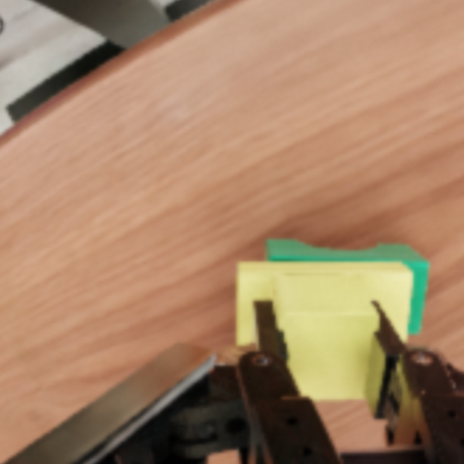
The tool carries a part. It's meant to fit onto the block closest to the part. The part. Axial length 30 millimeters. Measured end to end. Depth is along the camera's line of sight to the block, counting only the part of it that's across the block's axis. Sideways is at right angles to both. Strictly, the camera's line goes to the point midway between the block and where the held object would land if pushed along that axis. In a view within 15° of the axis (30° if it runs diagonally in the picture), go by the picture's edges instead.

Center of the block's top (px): (325, 313)
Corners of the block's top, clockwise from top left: (236, 271), (414, 271), (405, 350), (236, 352)
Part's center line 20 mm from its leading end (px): (319, 343)
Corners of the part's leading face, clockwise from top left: (269, 274), (356, 275), (348, 352), (265, 352)
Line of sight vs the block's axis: 22 degrees
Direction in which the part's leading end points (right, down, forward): [0.05, -0.33, 0.94]
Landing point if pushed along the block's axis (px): (310, 312)

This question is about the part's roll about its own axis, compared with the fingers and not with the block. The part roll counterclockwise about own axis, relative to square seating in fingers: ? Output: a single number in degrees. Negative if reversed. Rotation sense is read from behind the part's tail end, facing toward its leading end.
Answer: 0

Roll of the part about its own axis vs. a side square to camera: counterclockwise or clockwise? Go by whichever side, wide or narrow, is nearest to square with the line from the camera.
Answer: Clockwise

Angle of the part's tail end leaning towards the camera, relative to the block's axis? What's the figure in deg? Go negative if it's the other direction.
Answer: -5

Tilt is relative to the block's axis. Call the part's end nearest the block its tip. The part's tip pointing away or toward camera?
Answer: toward
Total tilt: 5 degrees
